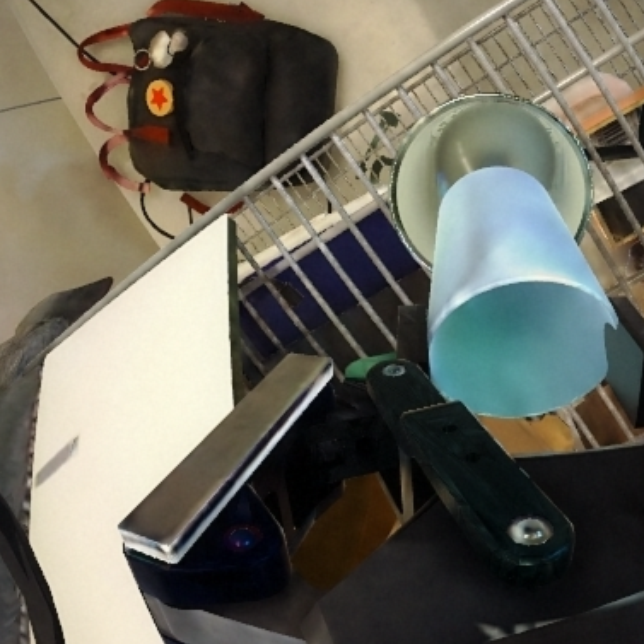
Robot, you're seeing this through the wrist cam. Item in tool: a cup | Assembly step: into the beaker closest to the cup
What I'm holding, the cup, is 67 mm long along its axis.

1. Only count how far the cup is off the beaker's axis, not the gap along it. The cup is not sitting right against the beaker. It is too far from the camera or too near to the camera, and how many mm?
Too far from the camera, by 4.2 mm.
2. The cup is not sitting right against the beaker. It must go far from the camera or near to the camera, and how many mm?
Near to the camera, by 4.2 mm.
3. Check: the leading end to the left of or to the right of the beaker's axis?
Right
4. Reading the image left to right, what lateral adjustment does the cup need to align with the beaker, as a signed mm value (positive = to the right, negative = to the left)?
-2.5 mm
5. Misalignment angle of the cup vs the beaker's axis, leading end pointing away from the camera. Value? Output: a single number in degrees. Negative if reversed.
-15.1
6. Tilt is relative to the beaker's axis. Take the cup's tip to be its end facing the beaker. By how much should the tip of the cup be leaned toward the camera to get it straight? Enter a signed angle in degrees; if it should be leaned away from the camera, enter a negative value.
-15.1°
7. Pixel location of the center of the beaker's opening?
[490, 197]
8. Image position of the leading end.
[495, 215]
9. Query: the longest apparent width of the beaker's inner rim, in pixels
198 px
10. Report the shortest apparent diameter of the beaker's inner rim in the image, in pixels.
191 px
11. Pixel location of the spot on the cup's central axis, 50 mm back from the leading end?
[516, 310]
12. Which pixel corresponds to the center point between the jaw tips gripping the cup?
[512, 329]
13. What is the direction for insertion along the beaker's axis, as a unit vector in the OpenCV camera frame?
[0.12, -0.30, 0.95]
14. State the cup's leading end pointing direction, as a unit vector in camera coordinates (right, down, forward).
[-0.04, -0.54, 0.84]
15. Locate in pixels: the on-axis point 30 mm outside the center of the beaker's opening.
[486, 221]
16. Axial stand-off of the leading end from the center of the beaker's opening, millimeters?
Unclear when looking along the axis: about 4 to 26 mm. A look from the side would settle it.
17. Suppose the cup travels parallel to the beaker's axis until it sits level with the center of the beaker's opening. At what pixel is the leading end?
[495, 209]
